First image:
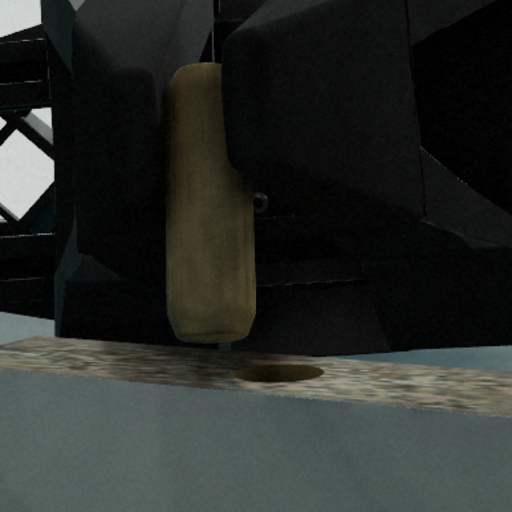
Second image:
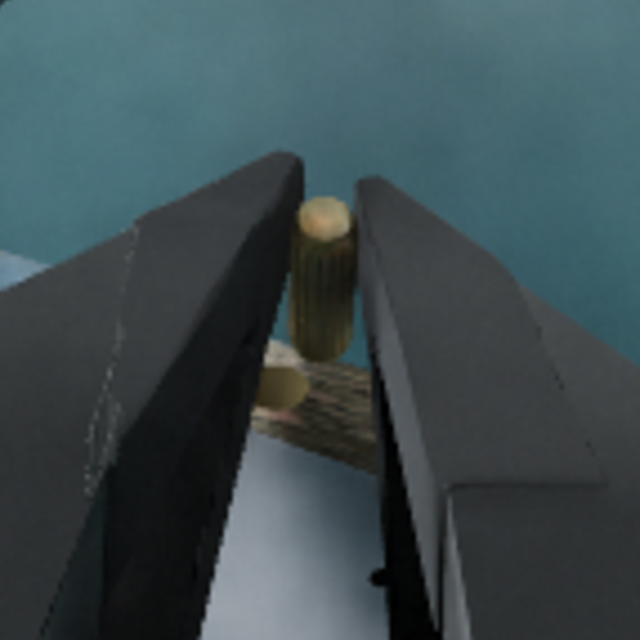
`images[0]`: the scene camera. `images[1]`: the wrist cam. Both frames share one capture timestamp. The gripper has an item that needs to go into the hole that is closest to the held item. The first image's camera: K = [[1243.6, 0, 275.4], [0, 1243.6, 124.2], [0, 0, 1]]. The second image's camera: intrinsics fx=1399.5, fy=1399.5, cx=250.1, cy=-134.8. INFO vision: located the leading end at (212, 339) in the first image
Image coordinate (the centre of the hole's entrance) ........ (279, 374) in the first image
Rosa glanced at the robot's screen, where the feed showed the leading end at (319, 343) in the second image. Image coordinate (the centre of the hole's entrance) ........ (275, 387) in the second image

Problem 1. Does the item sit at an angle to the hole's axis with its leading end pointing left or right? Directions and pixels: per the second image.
left

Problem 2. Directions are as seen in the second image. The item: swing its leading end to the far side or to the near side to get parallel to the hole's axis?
near side

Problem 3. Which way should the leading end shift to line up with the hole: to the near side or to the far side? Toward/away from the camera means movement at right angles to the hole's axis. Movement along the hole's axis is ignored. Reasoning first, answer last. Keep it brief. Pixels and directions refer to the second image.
The second image: leading end at (319, 343), hole at (275, 387)
The first image: leading end at (212, 339), hole at (279, 374)
Let g be the gap along the axis, d the offset away from the second image's camera, and s the offset to the right in the second image
s ≈ 5.6 mm
In the second image it looks 4.9 mm out along the axis: 0.78 g + 0.63 d - 0.01 s = 4.9
In the first image it looks 3.1 mm out along the axis: 0.98 g - 0.21 d + 0.01 s = 3.1
Solving: g = 3.8 mm, d = 3.2 mm
Answer: near side

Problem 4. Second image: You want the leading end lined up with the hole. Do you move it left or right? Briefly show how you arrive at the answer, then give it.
Leading end at (319, 343), hole at (275, 387)
Gap along the axis ≈ 3.8 mm
Pushed straight in, it lands at (320, 369)
Its miss has a component of 45.7 px right
Scale that way ≈ 8.22 px/mm
Offset = 45.7 / 8.22 = 5.6 mm
Answer: left

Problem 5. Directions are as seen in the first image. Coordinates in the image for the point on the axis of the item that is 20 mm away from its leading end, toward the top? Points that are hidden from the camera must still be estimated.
(207, 120)

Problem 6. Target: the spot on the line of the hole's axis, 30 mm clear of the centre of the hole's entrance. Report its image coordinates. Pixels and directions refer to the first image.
(270, 35)

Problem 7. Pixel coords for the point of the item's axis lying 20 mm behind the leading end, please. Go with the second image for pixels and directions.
(324, 242)

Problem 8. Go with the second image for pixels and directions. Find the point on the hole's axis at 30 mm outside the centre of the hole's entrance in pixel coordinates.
(267, 169)

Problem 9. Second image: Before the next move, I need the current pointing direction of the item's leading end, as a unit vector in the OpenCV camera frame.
[0.01, 0.78, 0.62]

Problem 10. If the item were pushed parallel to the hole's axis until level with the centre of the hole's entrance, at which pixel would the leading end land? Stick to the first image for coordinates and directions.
(213, 382)
